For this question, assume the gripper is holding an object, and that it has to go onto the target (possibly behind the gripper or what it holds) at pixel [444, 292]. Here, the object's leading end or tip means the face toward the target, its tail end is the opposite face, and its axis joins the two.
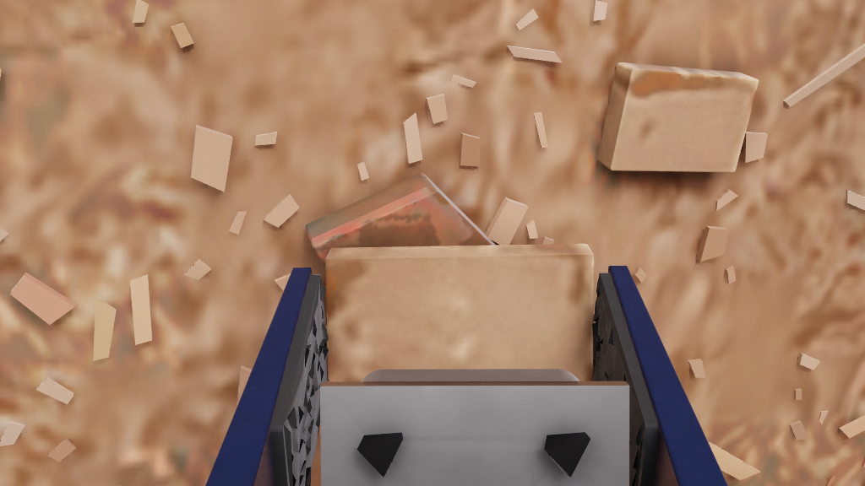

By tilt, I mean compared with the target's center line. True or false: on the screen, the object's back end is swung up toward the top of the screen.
True

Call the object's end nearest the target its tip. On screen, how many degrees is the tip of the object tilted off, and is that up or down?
7°, down

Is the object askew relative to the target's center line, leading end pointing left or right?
Right

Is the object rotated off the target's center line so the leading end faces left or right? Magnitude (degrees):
15° right

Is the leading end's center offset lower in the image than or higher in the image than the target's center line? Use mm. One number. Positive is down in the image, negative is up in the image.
0.6

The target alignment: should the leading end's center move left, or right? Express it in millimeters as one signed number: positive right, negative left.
0.7

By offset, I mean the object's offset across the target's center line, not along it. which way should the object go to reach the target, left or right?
right

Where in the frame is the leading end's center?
(459, 322)

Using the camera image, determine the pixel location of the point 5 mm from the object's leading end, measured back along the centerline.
(459, 330)

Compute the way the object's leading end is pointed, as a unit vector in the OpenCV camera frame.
[0.01, -0.25, 0.97]

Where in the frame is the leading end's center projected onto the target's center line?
(462, 320)

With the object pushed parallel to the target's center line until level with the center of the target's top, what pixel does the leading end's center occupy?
(441, 295)
